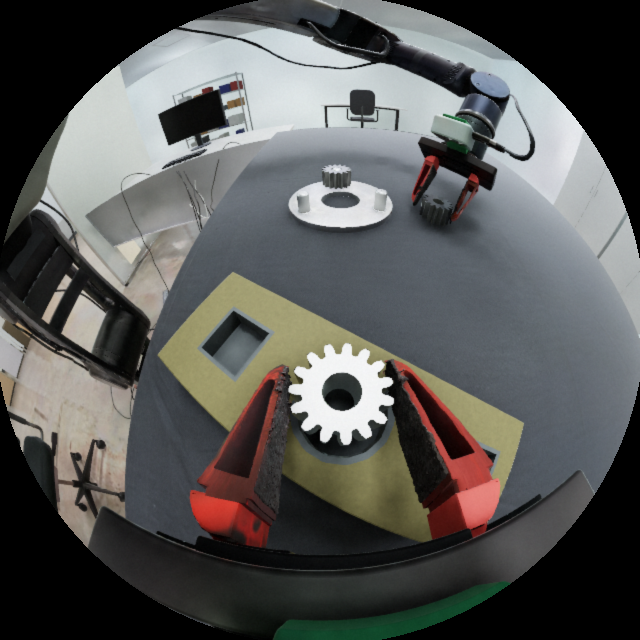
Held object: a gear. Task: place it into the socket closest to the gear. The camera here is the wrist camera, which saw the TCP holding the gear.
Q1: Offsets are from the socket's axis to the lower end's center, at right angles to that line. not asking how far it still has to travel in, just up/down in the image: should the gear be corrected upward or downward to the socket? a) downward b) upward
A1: a
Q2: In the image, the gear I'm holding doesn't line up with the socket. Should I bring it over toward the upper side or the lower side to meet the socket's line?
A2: lower
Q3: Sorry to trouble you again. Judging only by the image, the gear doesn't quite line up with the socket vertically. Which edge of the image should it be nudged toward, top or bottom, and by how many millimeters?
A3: Bottom, 5 mm
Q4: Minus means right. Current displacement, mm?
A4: 2 mm
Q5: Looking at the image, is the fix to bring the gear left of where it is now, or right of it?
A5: The fix is to bring it right.
